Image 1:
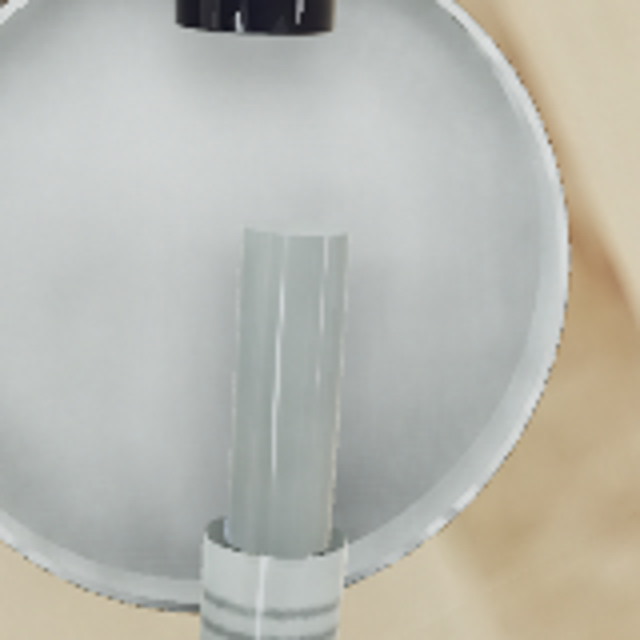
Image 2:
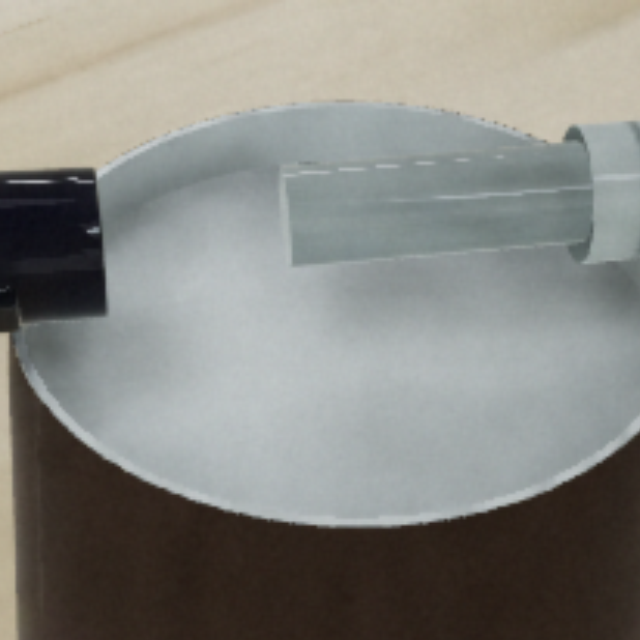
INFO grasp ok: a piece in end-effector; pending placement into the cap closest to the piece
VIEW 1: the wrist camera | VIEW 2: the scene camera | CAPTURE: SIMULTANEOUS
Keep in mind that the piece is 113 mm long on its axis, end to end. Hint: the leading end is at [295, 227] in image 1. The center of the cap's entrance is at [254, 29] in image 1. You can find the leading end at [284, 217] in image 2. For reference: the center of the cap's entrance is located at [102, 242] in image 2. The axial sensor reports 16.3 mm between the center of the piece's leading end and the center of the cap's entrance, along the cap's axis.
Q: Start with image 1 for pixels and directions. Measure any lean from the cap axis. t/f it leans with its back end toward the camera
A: true
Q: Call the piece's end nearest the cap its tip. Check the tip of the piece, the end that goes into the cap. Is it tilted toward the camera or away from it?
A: Away from it
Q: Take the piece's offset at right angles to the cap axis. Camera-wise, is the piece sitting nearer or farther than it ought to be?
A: farther
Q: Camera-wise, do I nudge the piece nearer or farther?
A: nearer
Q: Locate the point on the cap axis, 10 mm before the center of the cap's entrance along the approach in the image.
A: [250, 153]
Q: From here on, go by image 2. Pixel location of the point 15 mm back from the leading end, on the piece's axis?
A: [450, 203]
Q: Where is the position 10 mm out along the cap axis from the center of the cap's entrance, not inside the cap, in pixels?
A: [219, 235]
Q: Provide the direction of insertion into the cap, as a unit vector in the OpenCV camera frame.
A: [-0.99, 0.09, -0.11]
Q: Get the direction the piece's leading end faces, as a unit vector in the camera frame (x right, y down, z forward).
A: [-0.99, 0.10, -0.08]
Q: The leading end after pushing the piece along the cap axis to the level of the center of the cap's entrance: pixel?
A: [101, 229]
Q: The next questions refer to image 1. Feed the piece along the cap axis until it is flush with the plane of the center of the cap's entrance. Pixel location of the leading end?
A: [303, 29]
